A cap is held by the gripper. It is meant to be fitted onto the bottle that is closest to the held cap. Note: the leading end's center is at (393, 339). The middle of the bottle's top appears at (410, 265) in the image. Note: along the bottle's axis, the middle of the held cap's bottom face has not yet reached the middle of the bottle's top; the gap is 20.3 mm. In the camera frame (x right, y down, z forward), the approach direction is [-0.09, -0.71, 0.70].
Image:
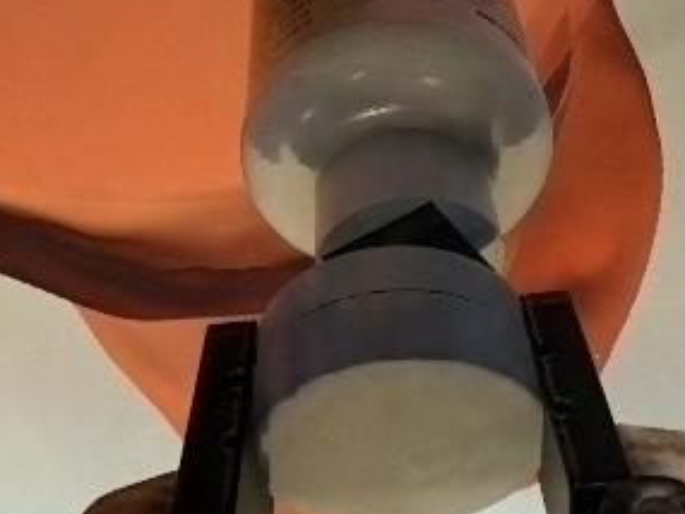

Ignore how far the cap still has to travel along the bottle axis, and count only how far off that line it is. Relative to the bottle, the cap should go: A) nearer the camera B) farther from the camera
B
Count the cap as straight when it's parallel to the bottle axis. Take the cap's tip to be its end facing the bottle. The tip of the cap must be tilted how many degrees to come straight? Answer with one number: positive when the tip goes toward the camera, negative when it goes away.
+2°
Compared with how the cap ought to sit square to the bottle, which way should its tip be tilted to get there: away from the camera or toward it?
Toward it
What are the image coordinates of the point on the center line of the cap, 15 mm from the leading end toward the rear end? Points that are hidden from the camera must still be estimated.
(400, 428)
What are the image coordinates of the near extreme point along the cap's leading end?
(382, 246)
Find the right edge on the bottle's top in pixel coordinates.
(505, 254)
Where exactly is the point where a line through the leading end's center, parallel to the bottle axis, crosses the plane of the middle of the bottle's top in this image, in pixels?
(383, 236)
